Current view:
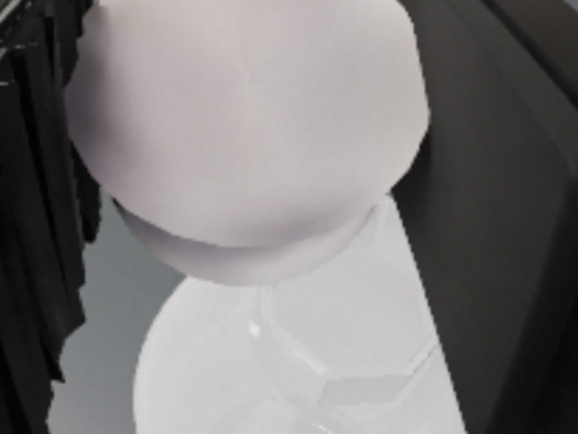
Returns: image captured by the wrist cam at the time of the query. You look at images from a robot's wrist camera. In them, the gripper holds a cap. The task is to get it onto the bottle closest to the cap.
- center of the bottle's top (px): [360, 281]
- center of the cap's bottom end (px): [245, 151]
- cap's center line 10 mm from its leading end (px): [246, 105]
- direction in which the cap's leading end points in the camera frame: [0.05, 0.50, 0.87]
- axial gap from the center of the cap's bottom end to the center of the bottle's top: 15 mm
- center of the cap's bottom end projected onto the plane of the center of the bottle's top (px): [246, 216]

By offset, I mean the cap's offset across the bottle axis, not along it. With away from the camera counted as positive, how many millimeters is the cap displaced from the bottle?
7 mm

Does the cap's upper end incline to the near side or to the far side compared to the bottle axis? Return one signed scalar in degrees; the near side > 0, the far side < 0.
7.0

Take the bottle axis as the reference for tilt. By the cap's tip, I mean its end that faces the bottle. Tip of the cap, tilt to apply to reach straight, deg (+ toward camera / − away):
7.0°

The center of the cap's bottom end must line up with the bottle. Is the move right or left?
right

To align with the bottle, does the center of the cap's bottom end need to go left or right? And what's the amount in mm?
15 mm right
